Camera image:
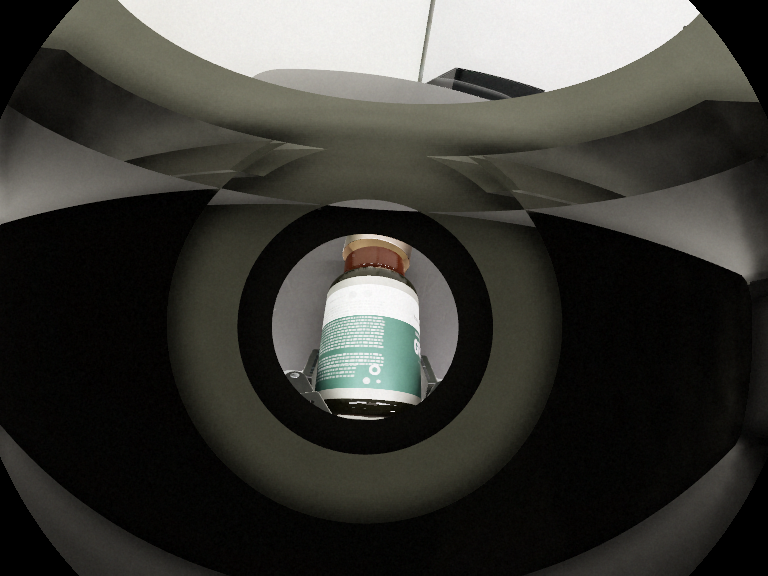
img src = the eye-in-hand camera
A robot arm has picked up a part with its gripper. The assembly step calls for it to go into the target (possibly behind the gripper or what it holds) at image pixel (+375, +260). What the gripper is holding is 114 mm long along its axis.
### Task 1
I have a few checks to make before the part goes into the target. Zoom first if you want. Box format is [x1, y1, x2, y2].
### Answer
[250, 200, 500, 450]
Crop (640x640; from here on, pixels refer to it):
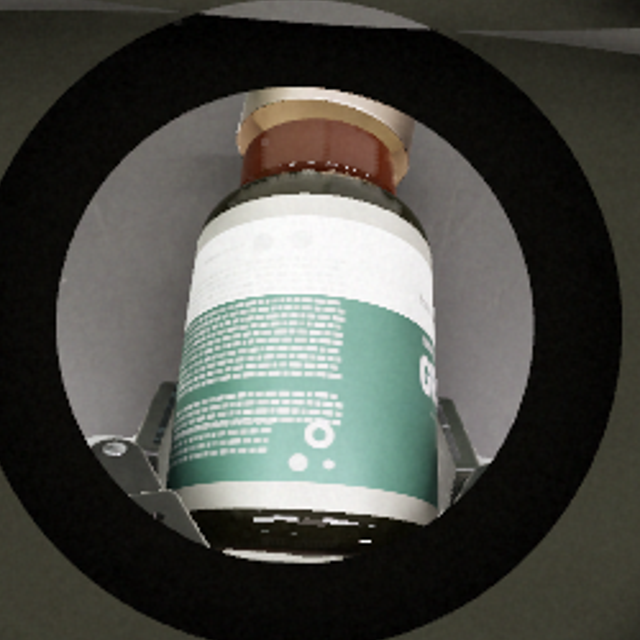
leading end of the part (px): [318, 169]
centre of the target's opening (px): [321, 154]
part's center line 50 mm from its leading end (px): [310, 321]
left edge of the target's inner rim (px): [237, 137]
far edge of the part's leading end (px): [310, 212]
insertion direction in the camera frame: [0.15, -0.85, 0.50]
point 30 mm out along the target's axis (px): [304, 240]
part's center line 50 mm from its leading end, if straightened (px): [287, 324]
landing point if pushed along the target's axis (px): [321, 154]
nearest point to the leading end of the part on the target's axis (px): [318, 170]

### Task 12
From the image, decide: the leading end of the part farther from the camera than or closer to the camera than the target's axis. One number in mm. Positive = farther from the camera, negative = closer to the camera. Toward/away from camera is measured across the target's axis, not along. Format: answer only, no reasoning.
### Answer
-0.2

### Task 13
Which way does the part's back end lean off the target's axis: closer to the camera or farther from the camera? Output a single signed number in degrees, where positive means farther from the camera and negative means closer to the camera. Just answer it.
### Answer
-5

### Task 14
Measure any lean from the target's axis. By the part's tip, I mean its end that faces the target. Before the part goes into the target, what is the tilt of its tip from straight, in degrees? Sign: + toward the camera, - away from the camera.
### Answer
-5°

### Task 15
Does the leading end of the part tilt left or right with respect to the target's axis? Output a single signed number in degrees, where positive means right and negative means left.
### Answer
-6
